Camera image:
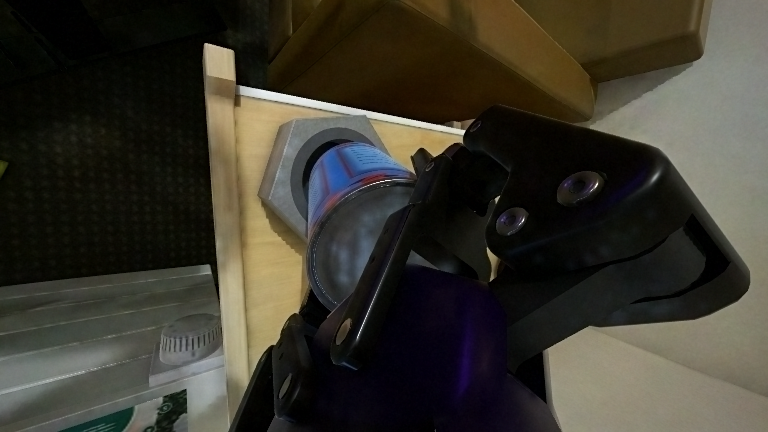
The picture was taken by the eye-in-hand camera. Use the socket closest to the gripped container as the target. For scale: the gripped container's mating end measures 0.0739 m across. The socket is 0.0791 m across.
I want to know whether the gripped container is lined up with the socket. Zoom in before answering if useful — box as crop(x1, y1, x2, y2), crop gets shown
crop(210, 30, 500, 320)
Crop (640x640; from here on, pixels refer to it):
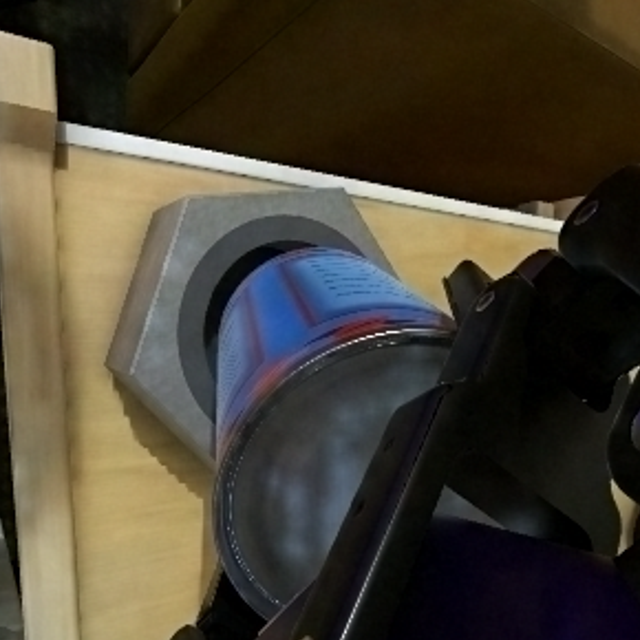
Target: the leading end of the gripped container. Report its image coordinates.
x=319, y=347
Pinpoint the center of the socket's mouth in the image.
x=297, y=338
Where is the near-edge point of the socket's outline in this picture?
x=203, y=328
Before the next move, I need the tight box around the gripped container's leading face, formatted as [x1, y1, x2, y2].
[218, 247, 412, 434]
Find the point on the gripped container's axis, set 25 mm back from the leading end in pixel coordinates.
x=330, y=368
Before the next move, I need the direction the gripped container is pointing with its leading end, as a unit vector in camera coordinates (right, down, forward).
[-0.25, -0.39, 0.89]
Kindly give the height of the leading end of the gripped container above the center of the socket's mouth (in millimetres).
26.1
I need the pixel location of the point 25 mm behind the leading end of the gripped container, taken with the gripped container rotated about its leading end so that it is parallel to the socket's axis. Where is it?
x=355, y=351
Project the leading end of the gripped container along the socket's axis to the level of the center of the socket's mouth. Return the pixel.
x=287, y=343
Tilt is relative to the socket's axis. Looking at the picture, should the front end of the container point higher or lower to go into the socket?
lower
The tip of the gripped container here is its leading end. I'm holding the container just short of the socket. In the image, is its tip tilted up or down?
Up
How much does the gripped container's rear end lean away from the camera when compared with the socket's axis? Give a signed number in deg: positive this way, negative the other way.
-20
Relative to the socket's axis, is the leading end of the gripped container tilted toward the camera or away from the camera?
away
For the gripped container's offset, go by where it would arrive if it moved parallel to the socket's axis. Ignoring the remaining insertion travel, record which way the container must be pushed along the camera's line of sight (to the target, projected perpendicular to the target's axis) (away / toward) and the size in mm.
Away, 4.2 mm
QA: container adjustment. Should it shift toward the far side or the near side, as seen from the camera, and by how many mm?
Far side, 4.2 mm
